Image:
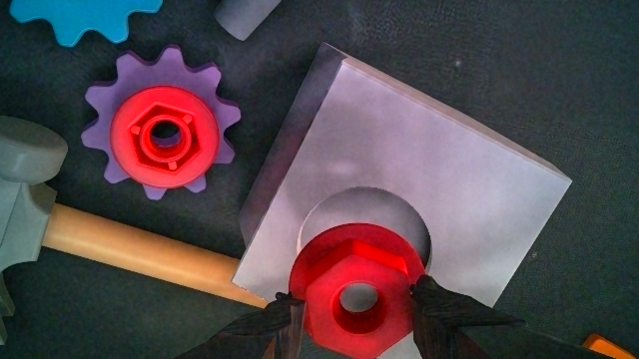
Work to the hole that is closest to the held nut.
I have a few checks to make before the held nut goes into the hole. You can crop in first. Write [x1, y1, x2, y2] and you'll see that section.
[270, 79, 550, 359]
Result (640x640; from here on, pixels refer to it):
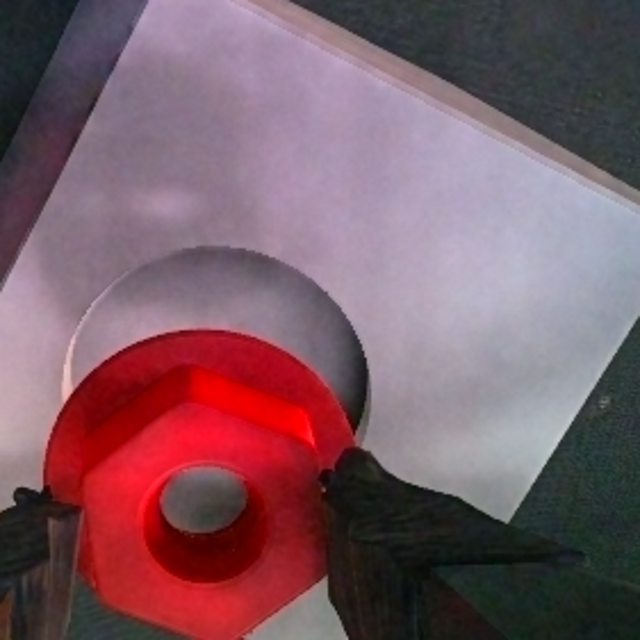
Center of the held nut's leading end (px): [200, 477]
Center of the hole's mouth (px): [215, 396]
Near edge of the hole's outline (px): [236, 247]
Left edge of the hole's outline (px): [63, 372]
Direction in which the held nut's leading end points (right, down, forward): [0.02, -0.22, 0.98]
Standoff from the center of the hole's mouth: 26.1 mm
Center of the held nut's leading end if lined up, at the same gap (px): [203, 473]
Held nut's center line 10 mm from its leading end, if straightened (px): [195, 513]
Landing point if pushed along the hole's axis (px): [212, 399]
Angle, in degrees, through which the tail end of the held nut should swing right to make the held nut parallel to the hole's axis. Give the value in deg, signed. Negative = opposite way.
-5.6
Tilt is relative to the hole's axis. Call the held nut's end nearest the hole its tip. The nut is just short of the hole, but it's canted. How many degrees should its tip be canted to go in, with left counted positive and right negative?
-5.6°
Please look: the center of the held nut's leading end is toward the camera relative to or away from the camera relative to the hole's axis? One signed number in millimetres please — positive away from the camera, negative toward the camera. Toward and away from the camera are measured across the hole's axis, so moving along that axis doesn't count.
0.5
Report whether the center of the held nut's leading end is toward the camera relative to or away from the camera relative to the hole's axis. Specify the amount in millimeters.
Away, 0.5 mm
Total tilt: 5.6 deg
